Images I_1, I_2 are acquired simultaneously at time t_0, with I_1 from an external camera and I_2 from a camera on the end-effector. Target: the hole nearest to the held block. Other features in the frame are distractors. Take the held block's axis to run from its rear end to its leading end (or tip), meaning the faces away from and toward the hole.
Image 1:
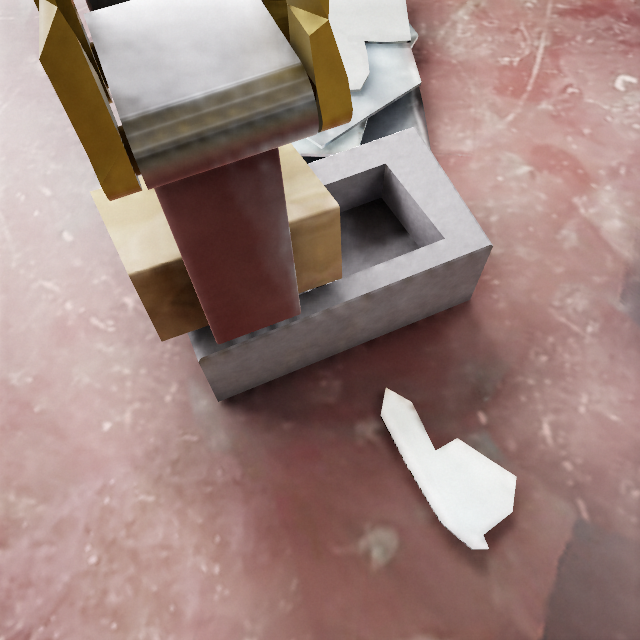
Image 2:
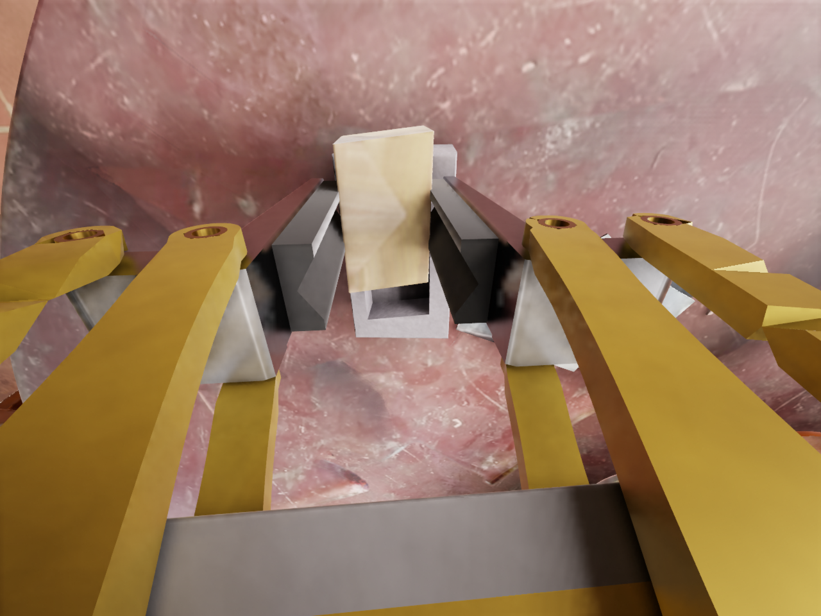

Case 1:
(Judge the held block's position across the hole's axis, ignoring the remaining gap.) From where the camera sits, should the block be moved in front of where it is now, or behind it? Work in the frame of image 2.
behind
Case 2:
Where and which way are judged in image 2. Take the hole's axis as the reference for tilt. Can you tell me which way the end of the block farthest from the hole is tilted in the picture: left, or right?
Right
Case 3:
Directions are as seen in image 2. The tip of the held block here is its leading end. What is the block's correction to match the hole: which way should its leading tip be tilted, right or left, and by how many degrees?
Right, 7 degrees
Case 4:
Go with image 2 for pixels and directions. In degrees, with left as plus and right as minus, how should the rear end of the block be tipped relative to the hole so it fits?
+7°
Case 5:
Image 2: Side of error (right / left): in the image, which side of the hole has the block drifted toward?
Left
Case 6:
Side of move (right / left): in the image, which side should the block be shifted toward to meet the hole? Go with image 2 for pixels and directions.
Right
